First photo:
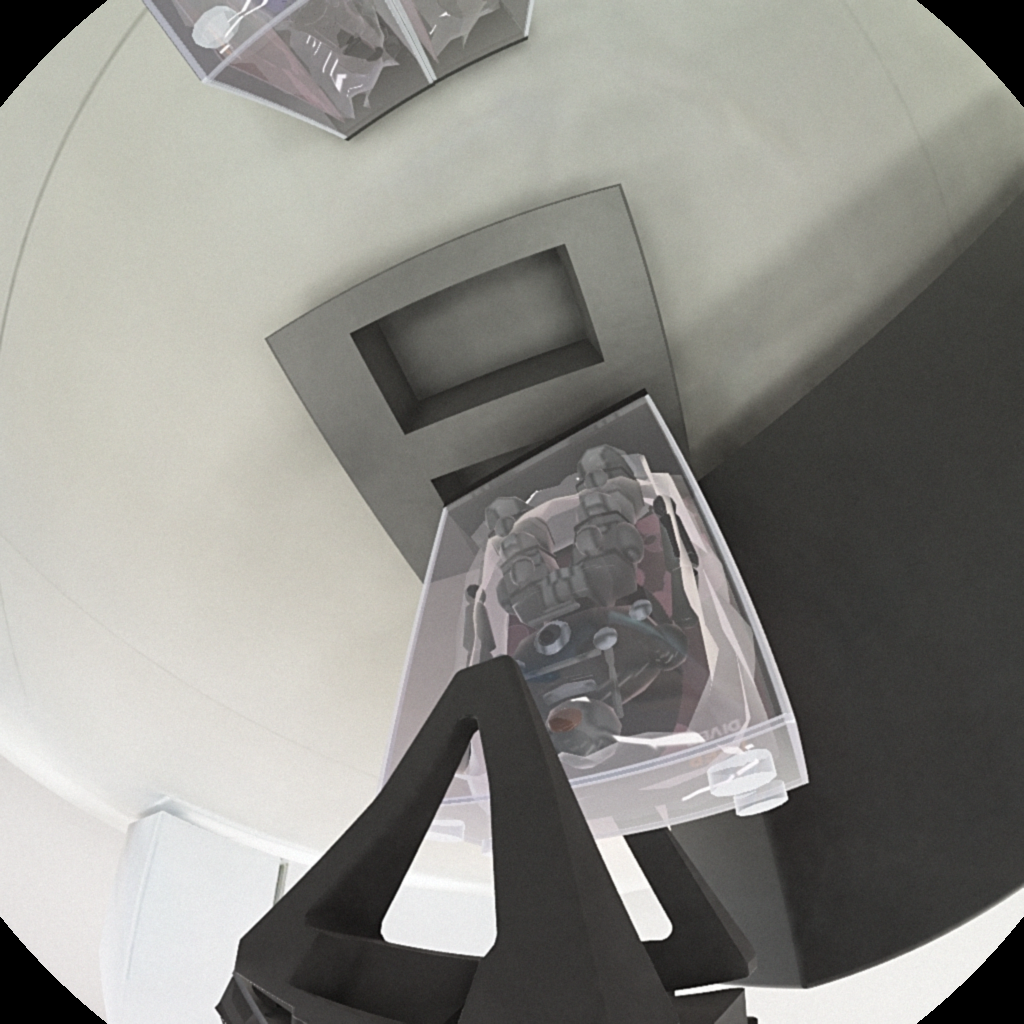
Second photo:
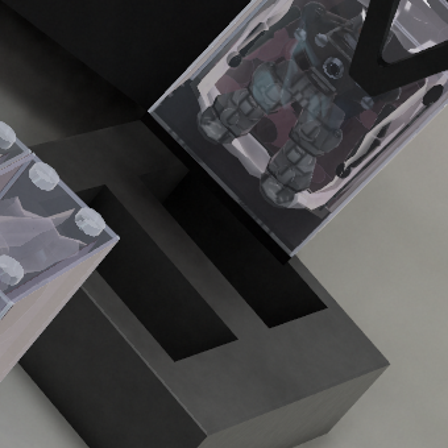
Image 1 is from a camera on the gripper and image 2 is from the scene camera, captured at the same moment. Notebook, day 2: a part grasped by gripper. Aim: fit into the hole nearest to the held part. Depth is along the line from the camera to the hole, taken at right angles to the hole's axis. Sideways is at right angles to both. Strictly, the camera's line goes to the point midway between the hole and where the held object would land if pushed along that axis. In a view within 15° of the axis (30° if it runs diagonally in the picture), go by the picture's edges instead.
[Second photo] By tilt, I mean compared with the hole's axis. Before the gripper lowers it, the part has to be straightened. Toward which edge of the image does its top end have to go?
Left
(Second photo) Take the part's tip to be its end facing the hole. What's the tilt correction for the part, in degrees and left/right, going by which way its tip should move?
3.6° right
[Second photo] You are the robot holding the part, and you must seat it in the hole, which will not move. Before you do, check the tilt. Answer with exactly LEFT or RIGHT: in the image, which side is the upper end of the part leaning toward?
RIGHT
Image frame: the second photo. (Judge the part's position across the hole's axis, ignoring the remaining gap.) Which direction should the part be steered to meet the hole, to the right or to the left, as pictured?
It should be steered to the right.
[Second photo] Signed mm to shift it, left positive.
-18.8 mm
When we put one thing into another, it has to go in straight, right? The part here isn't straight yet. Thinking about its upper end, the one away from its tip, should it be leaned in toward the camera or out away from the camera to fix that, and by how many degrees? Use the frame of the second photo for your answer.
Out away from the camera, 2.0 degrees.
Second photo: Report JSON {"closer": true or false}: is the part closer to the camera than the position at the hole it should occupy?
{"closer": true}
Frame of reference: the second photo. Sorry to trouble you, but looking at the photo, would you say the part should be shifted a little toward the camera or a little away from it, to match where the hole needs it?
away
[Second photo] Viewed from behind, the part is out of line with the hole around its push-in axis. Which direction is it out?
Counterclockwise
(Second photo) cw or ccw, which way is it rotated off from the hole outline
ccw
